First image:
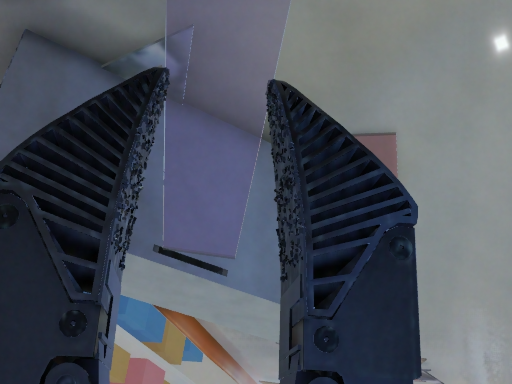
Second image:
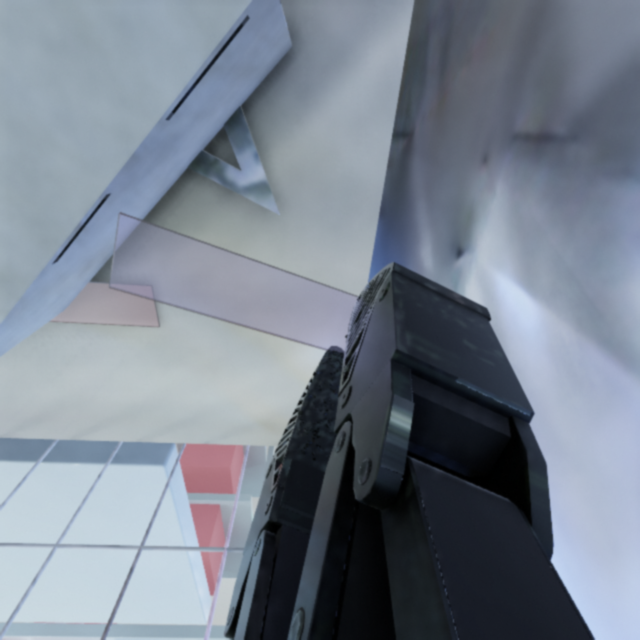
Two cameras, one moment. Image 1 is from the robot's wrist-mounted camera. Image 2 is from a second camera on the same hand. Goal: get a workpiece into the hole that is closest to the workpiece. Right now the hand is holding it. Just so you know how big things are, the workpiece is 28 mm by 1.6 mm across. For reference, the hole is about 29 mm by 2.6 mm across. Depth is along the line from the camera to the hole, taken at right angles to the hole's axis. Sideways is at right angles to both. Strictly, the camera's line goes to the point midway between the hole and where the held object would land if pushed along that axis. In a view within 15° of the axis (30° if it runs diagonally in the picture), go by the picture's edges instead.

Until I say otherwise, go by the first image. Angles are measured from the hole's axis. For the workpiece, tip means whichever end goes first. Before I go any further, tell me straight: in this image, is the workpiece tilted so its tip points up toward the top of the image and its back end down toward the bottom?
No

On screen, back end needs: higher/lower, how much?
Lower, 22°

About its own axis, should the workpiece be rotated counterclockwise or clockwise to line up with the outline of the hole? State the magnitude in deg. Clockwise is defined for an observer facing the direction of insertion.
0°

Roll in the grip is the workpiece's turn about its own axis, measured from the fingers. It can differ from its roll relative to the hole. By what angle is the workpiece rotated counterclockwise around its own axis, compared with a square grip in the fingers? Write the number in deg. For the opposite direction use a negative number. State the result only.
-4

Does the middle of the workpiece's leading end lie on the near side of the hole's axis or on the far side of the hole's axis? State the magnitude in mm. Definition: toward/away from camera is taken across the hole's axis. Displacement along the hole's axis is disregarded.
Near side, 2.0 mm

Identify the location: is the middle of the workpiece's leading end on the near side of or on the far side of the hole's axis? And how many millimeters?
Near side, 2.0 mm

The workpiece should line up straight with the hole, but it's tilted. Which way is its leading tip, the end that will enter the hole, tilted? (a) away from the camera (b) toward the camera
a

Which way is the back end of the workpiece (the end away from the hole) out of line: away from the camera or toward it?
Toward it
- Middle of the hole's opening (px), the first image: (191, 260)
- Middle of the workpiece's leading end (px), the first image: (199, 252)
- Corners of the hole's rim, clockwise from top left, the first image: (159, 246), (223, 268), (222, 274), (158, 252)
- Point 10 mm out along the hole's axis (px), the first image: (202, 253)
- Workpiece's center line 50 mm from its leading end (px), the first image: (208, 175)
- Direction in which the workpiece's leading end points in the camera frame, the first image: [-0.13, 0.58, 0.81]
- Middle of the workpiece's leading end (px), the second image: (114, 252)
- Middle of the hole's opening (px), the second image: (80, 230)
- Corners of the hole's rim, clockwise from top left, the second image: (102, 199), (107, 198), (60, 257), (55, 260)
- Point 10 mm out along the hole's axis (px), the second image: (108, 252)
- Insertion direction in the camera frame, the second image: [-0.66, -0.65, -0.38]
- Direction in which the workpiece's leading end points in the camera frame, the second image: [-0.91, -0.29, -0.30]
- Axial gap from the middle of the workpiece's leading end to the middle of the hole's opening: 11.4 mm
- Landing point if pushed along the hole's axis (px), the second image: (82, 226)
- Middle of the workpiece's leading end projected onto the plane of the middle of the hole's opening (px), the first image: (186, 261)
